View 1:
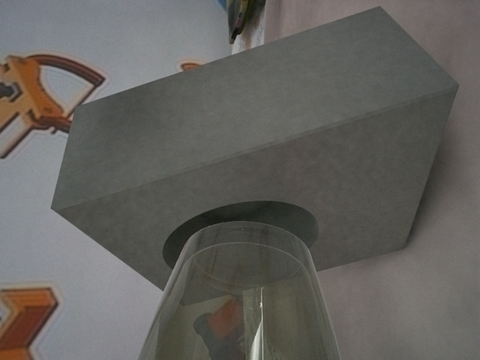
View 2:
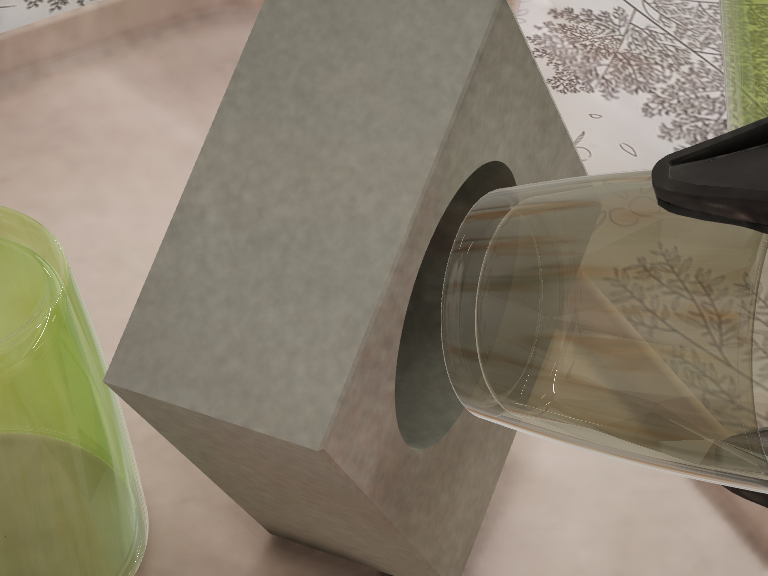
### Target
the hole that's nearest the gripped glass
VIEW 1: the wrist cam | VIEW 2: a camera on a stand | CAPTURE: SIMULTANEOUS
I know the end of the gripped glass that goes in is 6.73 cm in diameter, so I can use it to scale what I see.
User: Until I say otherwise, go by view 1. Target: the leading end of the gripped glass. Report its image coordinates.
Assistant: (246, 257)
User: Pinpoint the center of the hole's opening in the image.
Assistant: (242, 247)
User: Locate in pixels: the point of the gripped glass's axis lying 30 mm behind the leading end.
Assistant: (241, 330)
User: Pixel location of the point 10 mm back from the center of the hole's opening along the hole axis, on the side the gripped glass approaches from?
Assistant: (246, 268)
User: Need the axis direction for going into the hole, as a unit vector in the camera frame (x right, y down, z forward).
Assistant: [-0.16, -0.76, 0.63]
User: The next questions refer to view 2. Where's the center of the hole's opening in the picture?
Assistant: (459, 306)
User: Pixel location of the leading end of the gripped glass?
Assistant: (492, 303)
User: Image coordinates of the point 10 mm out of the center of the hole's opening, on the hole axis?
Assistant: (498, 317)
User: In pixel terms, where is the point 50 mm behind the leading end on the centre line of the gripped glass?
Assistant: (690, 318)
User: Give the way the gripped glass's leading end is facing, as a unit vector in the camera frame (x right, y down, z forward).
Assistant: [-0.87, -0.06, 0.48]
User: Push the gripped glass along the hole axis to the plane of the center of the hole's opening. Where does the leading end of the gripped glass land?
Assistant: (465, 295)
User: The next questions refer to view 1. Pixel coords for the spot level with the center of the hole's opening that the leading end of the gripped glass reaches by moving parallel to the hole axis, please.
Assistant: (243, 243)
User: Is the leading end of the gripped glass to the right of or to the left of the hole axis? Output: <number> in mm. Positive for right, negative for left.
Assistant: 0.9
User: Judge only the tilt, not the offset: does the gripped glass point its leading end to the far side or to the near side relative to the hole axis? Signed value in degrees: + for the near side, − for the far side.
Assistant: -6
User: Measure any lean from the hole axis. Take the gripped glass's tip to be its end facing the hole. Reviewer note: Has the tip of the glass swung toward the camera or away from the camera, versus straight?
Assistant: The tip has swung 6° away from the camera.
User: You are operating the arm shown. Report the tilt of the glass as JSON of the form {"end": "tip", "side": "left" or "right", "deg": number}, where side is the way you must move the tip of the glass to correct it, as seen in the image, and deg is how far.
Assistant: {"end": "tip", "side": "left", "deg": 13}
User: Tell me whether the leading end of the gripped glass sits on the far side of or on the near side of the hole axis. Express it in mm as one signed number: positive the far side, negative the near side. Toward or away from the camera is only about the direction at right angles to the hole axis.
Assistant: -3.4
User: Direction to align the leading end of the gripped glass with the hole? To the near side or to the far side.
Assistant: Far side
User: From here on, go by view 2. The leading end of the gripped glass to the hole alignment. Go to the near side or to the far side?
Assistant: Near side
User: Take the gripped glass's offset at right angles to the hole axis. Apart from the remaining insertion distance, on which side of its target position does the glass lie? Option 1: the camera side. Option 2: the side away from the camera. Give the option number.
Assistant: 2
